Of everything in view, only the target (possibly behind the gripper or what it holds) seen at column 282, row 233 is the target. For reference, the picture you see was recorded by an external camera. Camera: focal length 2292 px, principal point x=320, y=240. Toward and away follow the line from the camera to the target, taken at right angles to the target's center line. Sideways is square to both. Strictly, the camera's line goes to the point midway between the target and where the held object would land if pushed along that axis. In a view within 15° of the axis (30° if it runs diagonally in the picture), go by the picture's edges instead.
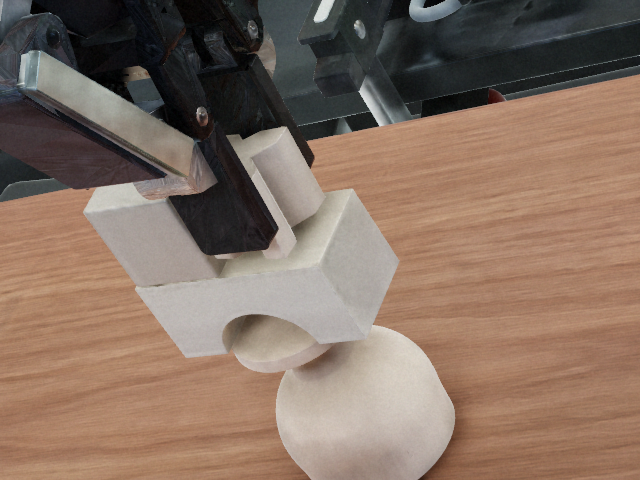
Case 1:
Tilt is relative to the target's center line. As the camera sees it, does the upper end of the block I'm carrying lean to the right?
Yes
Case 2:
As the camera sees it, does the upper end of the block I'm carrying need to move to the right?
No
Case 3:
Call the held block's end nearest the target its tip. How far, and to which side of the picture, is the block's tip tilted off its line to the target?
3° to the left
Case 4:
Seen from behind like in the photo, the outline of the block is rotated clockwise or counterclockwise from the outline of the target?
clockwise
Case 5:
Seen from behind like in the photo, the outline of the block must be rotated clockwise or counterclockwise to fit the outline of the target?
counterclockwise
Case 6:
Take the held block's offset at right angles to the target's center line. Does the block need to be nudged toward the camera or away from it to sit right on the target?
Away from it
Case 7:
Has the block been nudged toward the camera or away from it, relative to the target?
Toward it
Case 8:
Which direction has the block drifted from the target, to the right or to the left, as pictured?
It has drifted to the left.
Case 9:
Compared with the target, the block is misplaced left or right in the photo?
Left
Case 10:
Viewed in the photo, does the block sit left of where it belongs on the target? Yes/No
Yes
